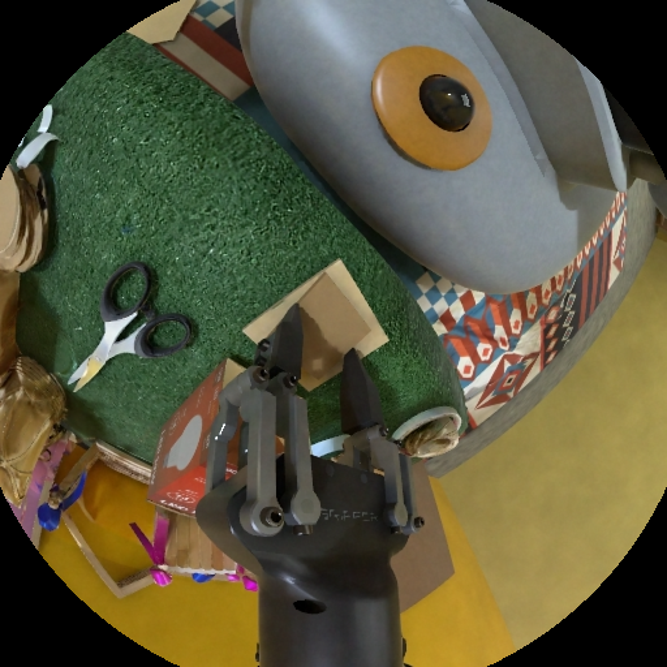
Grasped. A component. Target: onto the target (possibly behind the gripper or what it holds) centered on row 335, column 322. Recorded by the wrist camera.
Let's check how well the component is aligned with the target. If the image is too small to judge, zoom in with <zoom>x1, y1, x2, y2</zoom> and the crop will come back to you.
<zoom>190, 200, 440, 450</zoom>
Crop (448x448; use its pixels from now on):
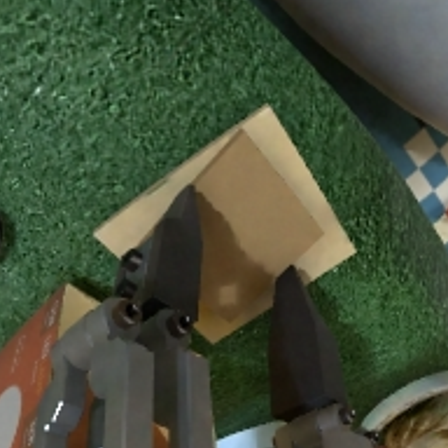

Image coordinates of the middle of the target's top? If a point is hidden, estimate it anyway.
(236, 243)

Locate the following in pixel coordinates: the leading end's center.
(233, 233)

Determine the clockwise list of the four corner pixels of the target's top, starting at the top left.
(91, 234), (268, 105), (361, 251), (213, 344)

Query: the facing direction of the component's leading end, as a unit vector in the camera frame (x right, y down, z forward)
[-0.23, -0.51, 0.83]

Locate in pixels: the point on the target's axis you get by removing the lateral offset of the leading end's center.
(237, 246)

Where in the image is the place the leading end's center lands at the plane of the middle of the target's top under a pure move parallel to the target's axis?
(232, 230)

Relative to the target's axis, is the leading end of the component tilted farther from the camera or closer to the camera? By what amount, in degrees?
2 degrees farther

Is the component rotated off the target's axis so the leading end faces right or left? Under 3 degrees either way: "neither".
neither

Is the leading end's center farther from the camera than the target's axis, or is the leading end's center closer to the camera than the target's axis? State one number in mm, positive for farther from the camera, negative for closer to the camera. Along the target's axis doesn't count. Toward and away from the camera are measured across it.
-6
